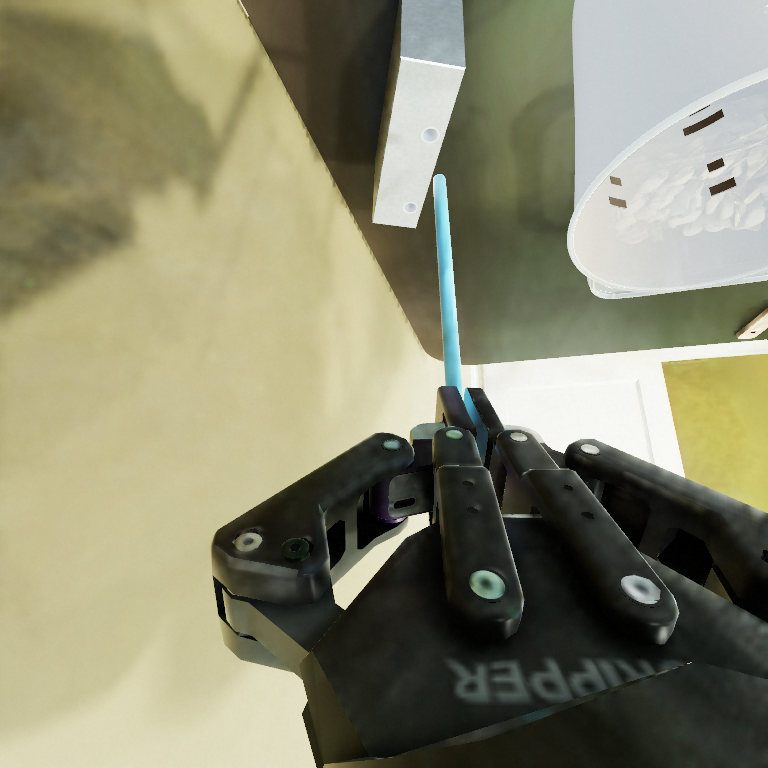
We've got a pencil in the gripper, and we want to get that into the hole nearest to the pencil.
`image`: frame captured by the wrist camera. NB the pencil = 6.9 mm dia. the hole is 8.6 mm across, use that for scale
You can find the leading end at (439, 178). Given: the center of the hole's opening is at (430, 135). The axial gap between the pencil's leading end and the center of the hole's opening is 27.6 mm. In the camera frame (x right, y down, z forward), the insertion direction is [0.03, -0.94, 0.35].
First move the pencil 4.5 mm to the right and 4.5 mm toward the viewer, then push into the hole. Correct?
Not yet. That move goes the wrong way. Tilt the pencil's back end 7° away from the viewer, pivoting on its leading end. Move the pencil 4.5 mm to the left and 4.5 mm toward the viewer. Then slide it straight in.

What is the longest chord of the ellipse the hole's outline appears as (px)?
15 px

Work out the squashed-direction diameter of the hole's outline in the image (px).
13 px

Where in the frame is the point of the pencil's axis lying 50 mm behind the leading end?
(443, 245)

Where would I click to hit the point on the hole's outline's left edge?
(422, 135)

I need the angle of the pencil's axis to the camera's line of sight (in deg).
37°

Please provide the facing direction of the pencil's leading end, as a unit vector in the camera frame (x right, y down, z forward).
[0.01, -0.88, 0.47]

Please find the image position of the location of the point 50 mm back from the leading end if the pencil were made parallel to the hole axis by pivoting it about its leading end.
(440, 254)

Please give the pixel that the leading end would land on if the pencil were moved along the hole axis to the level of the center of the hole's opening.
(438, 141)
